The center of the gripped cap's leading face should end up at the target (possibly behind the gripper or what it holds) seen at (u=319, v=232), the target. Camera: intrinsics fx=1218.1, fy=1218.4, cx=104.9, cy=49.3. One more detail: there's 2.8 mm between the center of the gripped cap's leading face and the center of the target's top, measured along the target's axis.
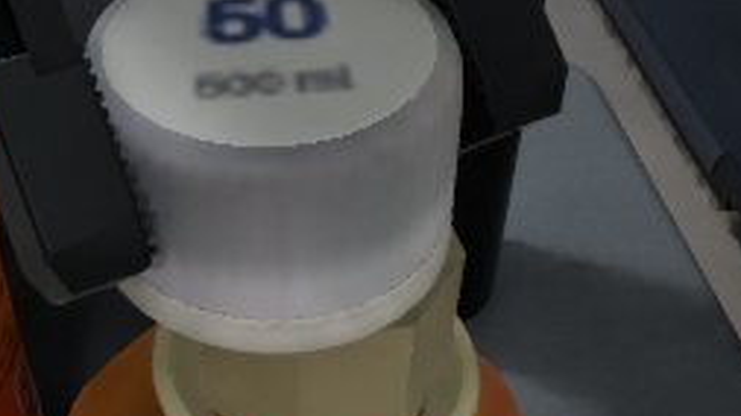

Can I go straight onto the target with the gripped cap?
Not yet. Shift the gripped cap 0.0046 m right. Then slide it straight on.
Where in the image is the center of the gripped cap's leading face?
(270, 218)
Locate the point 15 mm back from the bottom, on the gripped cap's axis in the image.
(267, 92)
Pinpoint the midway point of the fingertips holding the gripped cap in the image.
(308, 213)
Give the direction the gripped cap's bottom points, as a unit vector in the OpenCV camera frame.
[0.10, 0.81, 0.58]
